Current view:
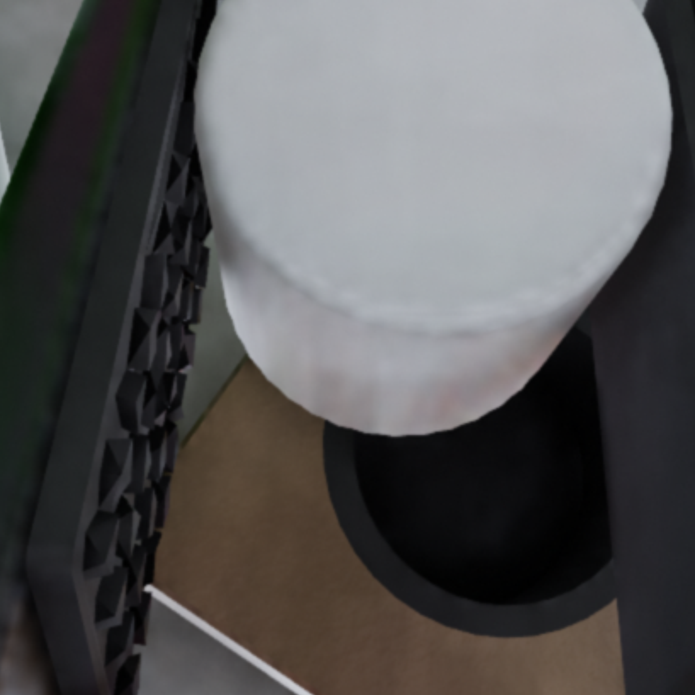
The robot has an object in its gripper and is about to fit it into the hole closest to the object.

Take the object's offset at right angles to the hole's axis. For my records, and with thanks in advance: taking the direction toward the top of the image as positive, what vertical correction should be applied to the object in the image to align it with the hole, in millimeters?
-12.3 mm

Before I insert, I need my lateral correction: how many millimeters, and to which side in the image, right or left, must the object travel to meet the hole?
15.8 mm, right

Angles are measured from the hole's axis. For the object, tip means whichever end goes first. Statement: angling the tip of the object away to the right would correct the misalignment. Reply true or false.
false
